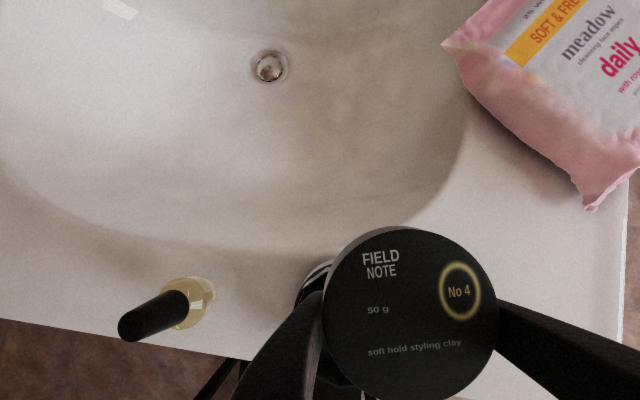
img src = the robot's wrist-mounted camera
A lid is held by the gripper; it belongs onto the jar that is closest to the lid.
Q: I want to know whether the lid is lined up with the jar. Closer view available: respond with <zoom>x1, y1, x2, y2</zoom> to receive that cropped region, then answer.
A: <zoom>290, 70, 620, 400</zoom>
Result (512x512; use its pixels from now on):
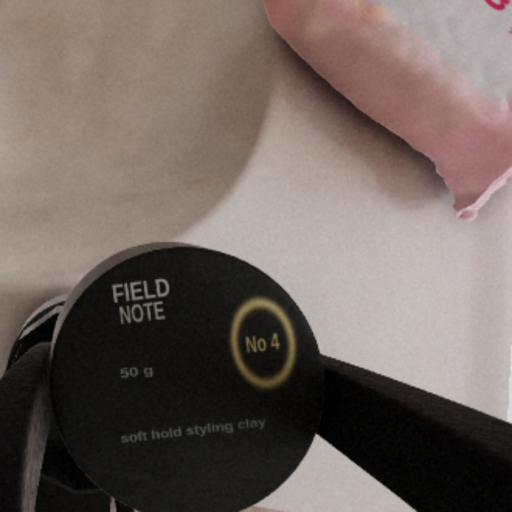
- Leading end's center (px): [167, 357]
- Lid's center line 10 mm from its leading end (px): [176, 370]
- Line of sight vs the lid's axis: 24 degrees
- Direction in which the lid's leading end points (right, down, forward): [0.03, 0.01, 1.00]
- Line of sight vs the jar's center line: 21 degrees
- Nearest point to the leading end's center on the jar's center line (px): [90, 427]
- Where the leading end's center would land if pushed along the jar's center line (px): [154, 340]
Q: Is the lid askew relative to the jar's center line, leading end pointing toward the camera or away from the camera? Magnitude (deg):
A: 4 degrees toward
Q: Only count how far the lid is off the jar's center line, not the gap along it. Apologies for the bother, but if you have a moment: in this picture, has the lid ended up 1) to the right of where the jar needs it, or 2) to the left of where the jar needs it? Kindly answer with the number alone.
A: 1
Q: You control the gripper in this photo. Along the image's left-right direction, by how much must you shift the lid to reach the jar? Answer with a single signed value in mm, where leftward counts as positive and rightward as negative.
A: +30.0 mm
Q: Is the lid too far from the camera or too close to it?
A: Too close to the camera, by 12.8 mm.
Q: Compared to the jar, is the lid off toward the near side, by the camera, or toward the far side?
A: Toward the near side, 12.8 mm.
